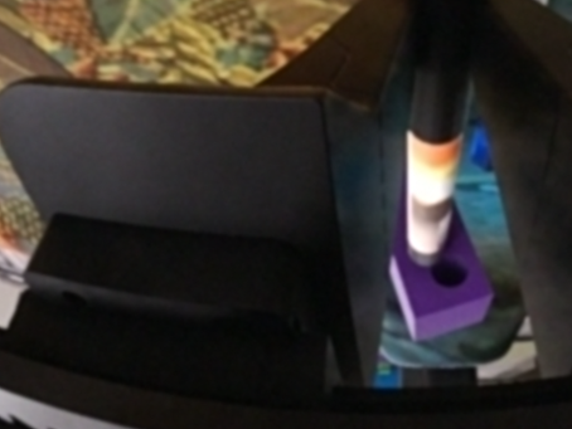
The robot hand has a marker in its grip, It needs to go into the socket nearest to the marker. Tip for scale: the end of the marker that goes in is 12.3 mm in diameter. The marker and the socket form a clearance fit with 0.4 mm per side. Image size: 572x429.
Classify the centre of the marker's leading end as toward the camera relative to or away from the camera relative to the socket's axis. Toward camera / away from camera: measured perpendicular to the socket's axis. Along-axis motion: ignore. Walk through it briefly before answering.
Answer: Leading end at (426, 251), socket at (449, 269)
Gap along the axis ≈ 1.9 mm
Pushed straight in, it lands at (426, 253)
Its miss has a component of 13.8 px away from the camera
Scale that way ≈ 2.61 px/mm
Offset = 13.8 / 2.61 = 5.3 mm
=> away
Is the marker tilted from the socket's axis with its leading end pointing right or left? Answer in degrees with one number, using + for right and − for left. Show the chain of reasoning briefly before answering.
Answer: Leading end at (426, 251)
50 mm back along its center line: (430, 190)
If it were straight, that would be at (429, 186)
The difference has a component of 1.8 px right
At about 3.68 px/mm, that's 1.8 / 3.68 = 0.5 mm
Its tail end leans asin(0.5 / 50) = 1° that way, so its leading end points left
=> -1
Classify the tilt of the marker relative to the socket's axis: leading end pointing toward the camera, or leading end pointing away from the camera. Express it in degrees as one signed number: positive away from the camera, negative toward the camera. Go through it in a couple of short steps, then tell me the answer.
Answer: If it were straight, the marker would be seen about 21° from end-on
It's seen about 20° from end-on
Its tail end leans 21 - 20 = 1° toward the camera, so its leading end points away from the camera
=> +1
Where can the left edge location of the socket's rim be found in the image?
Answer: (430, 268)
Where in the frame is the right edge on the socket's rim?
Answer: (469, 271)
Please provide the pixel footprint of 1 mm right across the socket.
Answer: 2.9
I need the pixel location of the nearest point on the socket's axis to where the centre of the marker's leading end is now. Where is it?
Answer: (450, 268)
